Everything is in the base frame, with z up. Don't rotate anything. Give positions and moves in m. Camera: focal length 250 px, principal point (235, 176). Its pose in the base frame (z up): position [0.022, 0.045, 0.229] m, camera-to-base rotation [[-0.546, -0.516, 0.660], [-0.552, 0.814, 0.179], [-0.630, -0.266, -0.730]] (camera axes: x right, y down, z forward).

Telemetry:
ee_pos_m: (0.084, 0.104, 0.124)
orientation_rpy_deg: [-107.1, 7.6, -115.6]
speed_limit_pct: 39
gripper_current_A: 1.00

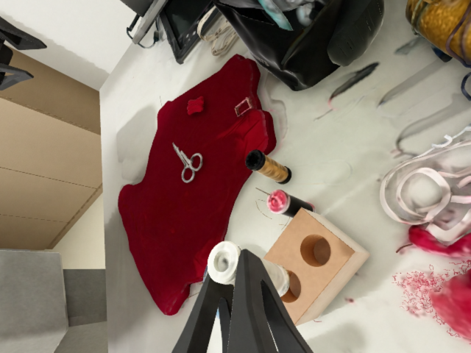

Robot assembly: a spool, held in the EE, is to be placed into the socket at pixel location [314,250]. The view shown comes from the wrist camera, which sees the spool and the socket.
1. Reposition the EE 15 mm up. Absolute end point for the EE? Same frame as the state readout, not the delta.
(0.084, 0.104, 0.139)
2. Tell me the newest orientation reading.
[-107.1, 7.6, -115.6]
